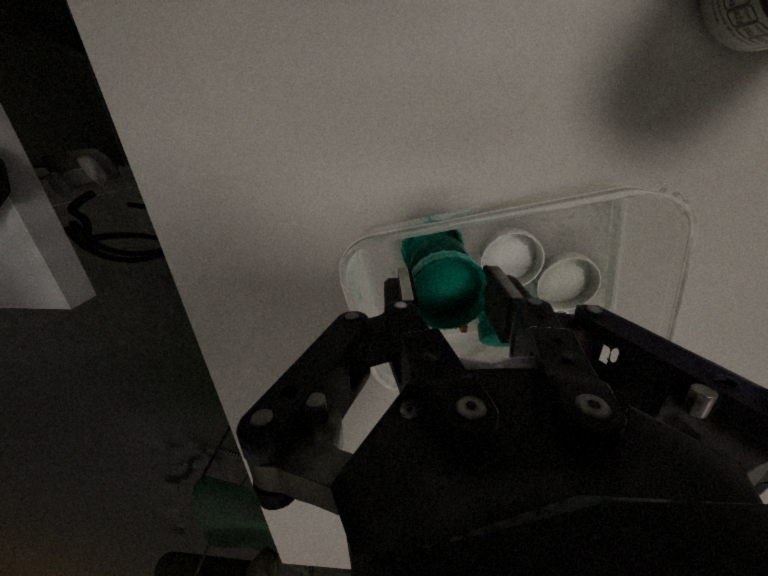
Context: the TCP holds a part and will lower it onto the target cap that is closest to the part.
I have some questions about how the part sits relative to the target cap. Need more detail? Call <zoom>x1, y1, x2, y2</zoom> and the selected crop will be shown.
<zoom>370, 190, 550, 370</zoom>
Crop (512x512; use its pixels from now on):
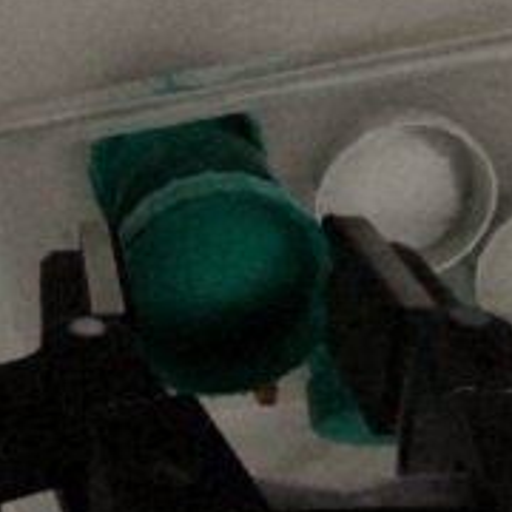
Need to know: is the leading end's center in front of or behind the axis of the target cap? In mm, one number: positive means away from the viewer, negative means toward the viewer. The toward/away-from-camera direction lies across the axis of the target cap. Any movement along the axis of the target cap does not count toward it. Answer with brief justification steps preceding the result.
Leading end at (212, 270), target cap at (200, 227)
Gap along the axis ≈ 34.1 mm
Pushed straight on, it lands at (199, 197)
Its miss has a component of 30.2 px toward the viewer
Scale that way ≈ 4.17 px/mm
Offset = 30.2 / 4.17 = 7.2 mm
=> -7.2
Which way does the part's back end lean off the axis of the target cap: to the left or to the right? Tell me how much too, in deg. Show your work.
Leading end at (212, 270)
10 mm back along its center line: (221, 295)
If it were straight, that would be at (216, 296)
The difference has a component of 5.0 px to the right
At about 5.84 px/mm, that's 5.0 / 5.84 = 0.9 mm
Its back end leans asin(0.9 / 10) = 5° that way, so its leading end points to the left
=> 5 degrees right
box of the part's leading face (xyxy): [105, 168, 321, 361]
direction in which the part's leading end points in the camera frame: [0.00, -0.45, 0.89]
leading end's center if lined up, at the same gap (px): (213, 304)
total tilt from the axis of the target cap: 5 degrees
